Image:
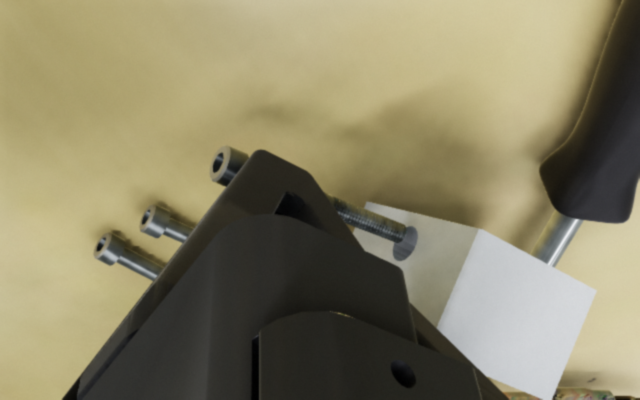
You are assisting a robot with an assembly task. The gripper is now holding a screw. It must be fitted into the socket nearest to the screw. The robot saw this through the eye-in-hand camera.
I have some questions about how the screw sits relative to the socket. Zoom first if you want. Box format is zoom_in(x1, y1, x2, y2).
zoom_in(310, 170, 420, 280)
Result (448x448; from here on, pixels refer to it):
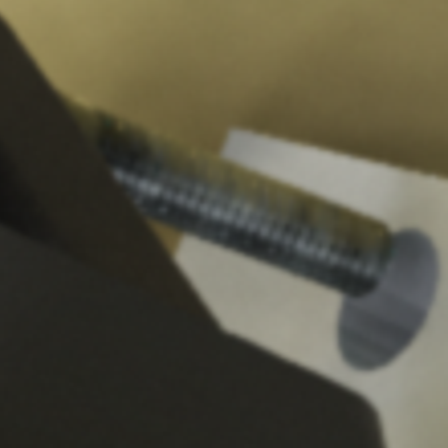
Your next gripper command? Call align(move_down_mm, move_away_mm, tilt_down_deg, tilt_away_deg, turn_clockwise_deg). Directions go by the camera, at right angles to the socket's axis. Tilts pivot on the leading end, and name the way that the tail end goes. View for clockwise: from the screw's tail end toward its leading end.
align(1.7, -1.6, -4, 5, 0)
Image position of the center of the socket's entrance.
(387, 299)
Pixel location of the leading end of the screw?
(371, 260)
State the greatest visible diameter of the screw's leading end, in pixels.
82
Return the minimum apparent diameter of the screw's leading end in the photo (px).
50
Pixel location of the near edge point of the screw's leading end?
(394, 271)
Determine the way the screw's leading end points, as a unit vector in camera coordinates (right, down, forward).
[0.80, 0.31, 0.51]
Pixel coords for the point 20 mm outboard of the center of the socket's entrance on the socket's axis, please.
(122, 169)
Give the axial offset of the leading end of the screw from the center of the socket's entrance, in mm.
1.3
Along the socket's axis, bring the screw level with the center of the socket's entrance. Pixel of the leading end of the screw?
(386, 268)
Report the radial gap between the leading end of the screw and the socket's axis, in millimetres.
2.3
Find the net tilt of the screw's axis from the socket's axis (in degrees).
6.8
